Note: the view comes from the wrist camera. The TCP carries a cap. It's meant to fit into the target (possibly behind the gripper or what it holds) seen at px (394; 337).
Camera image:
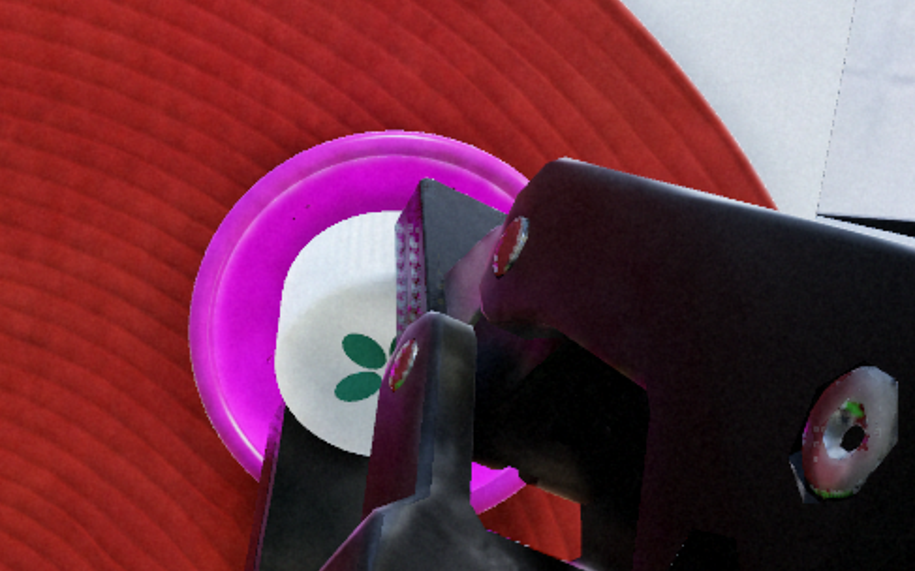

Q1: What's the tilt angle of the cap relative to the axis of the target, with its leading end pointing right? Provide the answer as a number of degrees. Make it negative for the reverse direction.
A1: -1
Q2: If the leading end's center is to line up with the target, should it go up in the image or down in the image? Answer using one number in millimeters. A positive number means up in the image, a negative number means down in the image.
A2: -6
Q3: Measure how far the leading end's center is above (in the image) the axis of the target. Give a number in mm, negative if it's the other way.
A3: +6
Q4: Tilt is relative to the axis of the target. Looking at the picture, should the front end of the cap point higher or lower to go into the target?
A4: lower
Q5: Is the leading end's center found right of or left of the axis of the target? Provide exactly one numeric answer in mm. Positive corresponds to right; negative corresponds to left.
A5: 0
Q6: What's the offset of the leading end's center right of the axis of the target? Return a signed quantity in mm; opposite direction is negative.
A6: 0
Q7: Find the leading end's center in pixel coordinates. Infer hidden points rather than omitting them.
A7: [390, 303]
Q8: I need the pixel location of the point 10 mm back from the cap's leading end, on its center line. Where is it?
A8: [391, 345]
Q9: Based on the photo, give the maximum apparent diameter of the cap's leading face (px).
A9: 216 px
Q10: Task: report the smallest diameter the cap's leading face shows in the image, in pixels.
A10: 180 px
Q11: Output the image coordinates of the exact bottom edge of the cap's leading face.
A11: [391, 389]
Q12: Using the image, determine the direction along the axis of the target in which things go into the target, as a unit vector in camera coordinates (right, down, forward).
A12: [-0.01, -0.14, 0.99]
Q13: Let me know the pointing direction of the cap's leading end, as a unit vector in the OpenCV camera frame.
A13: [-0.02, -0.54, 0.84]
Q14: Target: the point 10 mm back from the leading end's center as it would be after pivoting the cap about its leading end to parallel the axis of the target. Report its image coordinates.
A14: [390, 315]
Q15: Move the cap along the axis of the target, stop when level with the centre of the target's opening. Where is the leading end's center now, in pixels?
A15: [391, 294]
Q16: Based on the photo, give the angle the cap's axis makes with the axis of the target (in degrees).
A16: 24°
